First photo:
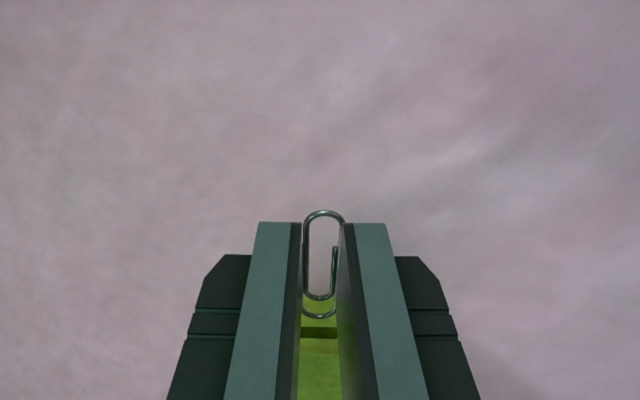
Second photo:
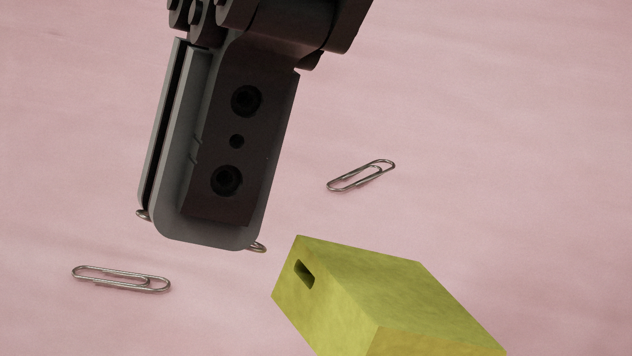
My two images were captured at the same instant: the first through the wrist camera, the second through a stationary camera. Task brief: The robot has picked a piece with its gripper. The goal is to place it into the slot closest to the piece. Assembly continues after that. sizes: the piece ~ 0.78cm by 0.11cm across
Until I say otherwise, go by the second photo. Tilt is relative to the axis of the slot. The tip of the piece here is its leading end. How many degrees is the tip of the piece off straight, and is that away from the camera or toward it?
13°, toward the camera
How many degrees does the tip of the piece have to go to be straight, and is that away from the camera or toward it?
13°, away from the camera
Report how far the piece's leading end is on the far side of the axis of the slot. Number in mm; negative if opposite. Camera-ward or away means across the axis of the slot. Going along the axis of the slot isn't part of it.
+1.4
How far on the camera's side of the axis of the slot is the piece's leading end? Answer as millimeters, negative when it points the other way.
-1.4
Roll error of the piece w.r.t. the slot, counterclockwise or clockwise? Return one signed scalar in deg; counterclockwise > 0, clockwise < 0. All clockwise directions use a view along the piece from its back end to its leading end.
+9
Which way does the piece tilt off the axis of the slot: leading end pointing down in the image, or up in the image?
down
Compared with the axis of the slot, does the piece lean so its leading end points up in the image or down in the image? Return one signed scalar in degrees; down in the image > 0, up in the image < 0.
+3
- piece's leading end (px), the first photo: [317, 318]
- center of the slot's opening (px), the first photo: [317, 332]
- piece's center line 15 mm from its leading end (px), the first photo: [320, 267]
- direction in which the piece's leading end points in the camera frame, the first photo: [-0.03, 0.77, 0.64]
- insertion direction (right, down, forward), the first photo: [0.20, 0.76, 0.62]
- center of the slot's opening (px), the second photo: [304, 273]
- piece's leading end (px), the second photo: [266, 249]
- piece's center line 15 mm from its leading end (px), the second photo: [198, 230]
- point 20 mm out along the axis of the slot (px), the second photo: [221, 256]
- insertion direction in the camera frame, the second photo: [0.84, 0.21, 0.51]
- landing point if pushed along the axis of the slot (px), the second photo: [304, 257]
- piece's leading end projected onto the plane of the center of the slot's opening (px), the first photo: [326, 343]
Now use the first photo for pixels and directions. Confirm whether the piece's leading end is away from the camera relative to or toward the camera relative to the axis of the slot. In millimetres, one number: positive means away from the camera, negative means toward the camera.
-3.4
